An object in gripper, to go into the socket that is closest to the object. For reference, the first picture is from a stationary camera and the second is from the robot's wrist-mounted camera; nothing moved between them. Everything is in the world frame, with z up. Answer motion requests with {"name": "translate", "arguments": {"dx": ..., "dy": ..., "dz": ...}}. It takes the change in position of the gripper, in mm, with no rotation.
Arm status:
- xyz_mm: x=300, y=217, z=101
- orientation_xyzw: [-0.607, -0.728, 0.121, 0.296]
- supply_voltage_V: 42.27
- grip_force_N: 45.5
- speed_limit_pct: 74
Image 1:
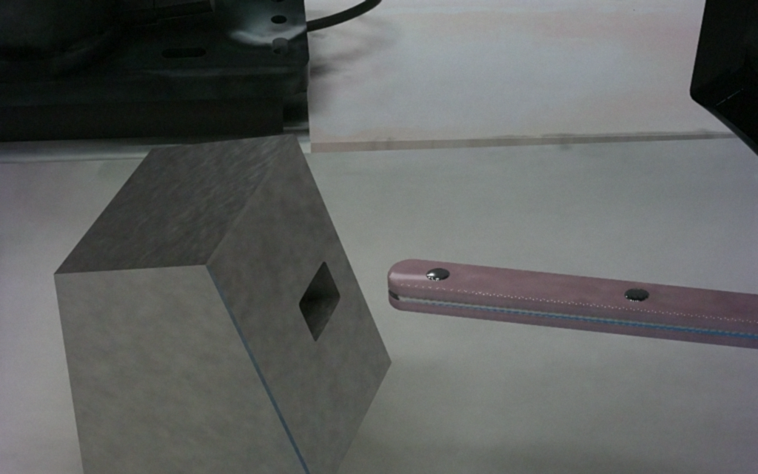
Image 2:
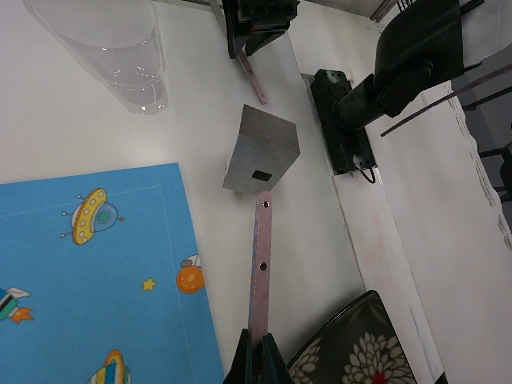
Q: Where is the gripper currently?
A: x=300, y=217, z=101
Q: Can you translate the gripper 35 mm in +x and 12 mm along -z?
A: {"name": "translate", "arguments": {"dx": 35, "dy": 0, "dz": -12}}
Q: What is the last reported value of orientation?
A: [-0.607, -0.728, 0.121, 0.296]
